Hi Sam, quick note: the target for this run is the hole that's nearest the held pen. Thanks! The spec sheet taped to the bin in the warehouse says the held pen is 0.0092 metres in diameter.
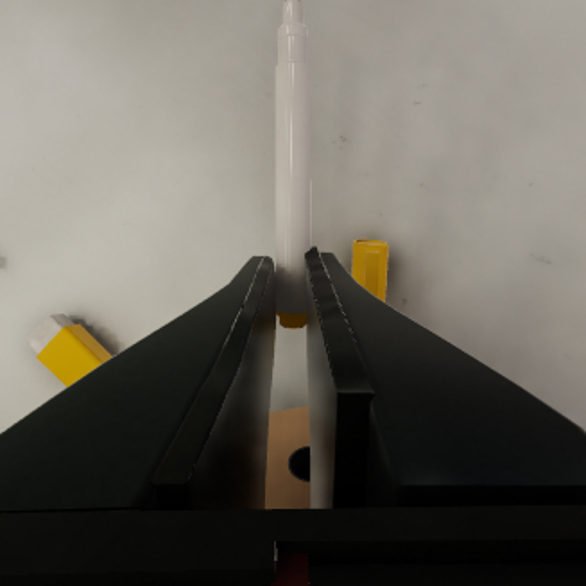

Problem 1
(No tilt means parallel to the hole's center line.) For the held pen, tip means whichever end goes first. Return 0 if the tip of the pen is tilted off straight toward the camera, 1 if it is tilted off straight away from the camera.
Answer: 0

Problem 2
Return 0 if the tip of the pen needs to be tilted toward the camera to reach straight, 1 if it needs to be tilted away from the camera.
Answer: 1

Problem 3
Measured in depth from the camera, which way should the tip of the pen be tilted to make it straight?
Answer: Away from the camera

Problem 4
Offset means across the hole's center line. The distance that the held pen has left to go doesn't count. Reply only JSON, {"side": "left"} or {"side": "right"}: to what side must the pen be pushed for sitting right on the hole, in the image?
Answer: {"side": "right"}

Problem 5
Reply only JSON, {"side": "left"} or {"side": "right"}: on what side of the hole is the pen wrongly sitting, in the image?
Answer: {"side": "left"}

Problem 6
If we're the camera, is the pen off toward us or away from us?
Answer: away from us

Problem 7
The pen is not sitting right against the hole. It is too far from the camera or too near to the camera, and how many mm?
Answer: Too far from the camera, by 8 mm.

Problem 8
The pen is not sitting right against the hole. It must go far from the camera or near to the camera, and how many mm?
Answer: Near to the camera, by 8 mm.
